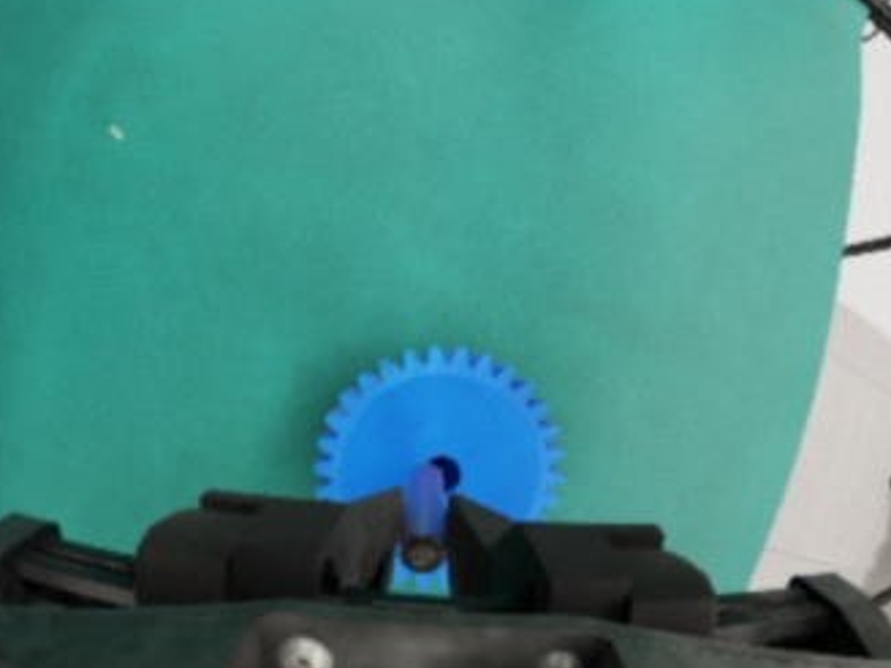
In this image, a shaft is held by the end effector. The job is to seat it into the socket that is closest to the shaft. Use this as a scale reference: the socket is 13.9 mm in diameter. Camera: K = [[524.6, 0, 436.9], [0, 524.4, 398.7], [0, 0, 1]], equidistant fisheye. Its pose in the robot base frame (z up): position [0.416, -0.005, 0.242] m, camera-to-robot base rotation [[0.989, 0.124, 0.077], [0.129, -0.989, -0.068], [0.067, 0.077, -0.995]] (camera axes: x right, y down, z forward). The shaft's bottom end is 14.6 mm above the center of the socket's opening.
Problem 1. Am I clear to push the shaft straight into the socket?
Not yet. Tilt the shaft's back end 4° to the right and 9° toward the top of the picture, pivoting on its leading end. Shift the shaft 6.5 mm to the right and 2.2 mm toward the bottom of the picture. Then push it straight in.
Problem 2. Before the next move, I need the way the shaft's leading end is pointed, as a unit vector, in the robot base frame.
[0.05, 0.16, -0.99]
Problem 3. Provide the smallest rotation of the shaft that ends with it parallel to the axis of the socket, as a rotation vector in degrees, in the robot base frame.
[-9, 3, 0]
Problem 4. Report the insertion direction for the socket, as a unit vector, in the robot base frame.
[0.00, 0.00, -1.00]
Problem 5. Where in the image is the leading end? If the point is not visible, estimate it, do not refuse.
x=426, y=478
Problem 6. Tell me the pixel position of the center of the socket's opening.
x=441, y=475
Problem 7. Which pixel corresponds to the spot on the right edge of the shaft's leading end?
x=443, y=478
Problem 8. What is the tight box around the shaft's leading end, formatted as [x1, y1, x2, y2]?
[409, 462, 443, 494]
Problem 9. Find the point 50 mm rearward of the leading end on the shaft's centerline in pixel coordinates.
x=422, y=548
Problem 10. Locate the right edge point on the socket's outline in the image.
x=459, y=474
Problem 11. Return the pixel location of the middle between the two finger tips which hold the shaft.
x=423, y=523
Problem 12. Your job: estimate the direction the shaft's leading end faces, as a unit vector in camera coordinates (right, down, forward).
[0.00, -0.23, 0.97]
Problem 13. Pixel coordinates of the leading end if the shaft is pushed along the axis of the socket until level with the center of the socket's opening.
x=424, y=469
